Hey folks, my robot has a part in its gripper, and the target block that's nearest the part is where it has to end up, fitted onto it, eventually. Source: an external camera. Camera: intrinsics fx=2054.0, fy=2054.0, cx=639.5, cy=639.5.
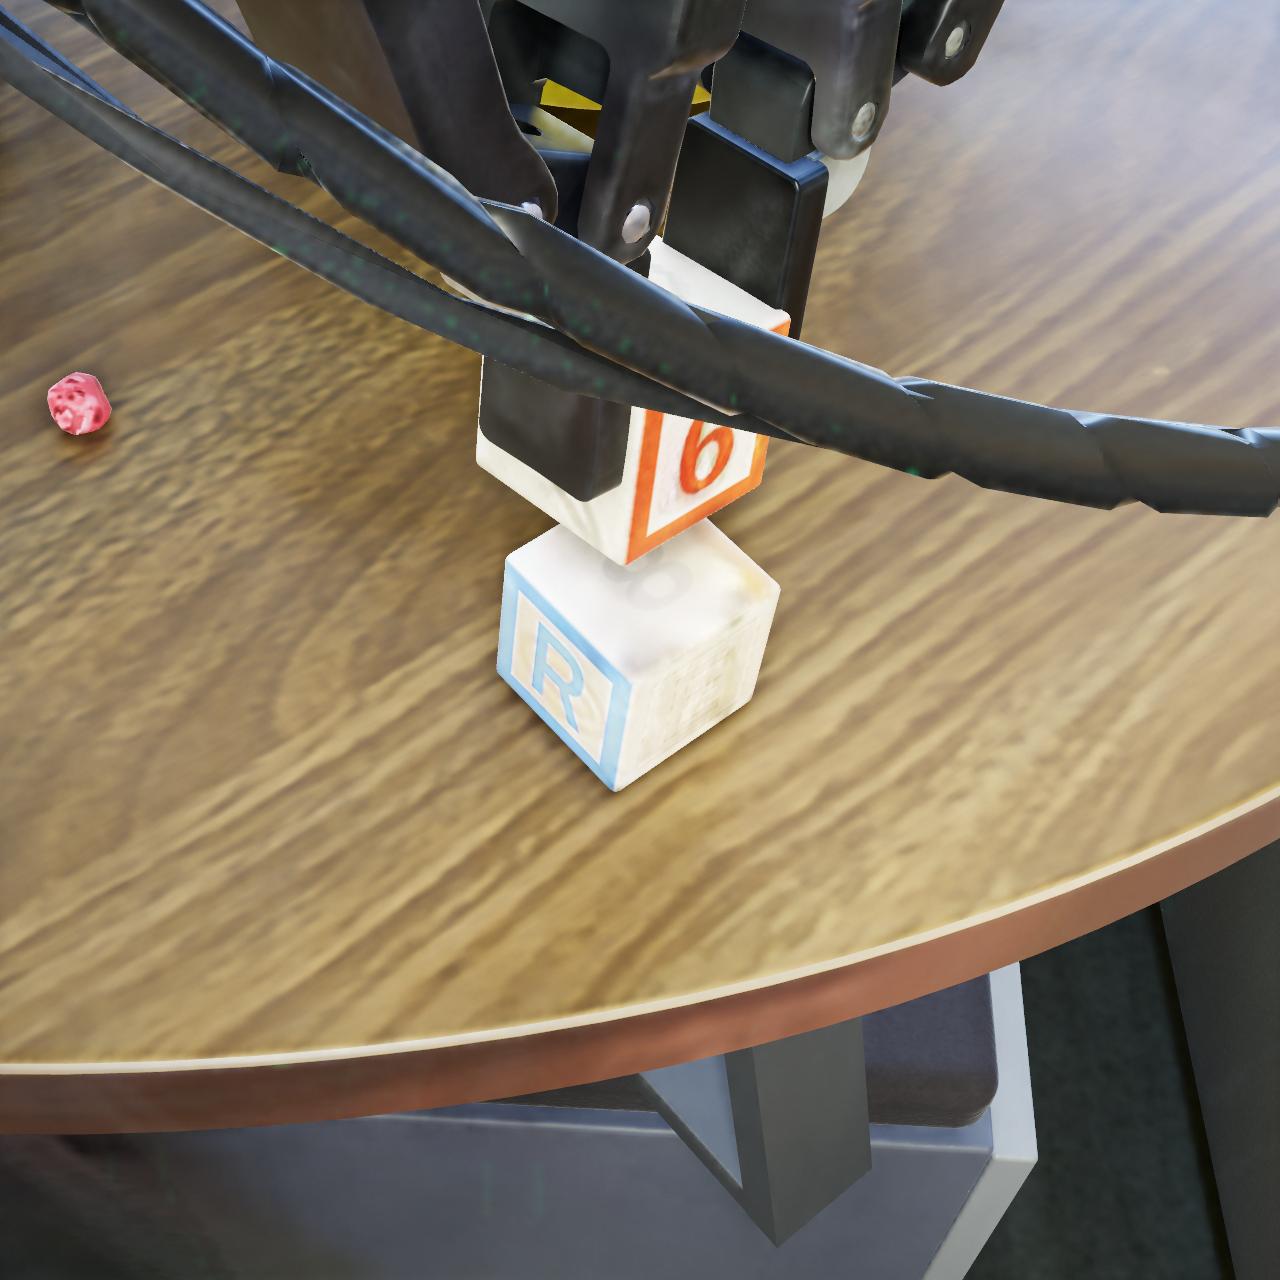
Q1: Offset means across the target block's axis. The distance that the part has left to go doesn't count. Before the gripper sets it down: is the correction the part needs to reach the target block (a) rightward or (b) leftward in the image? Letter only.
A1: a
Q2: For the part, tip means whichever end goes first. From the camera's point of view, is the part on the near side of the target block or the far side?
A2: The far side.
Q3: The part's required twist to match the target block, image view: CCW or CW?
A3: CW
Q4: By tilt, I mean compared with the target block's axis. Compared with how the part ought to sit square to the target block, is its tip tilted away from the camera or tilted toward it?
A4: Toward it
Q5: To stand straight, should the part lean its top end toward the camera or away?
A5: toward
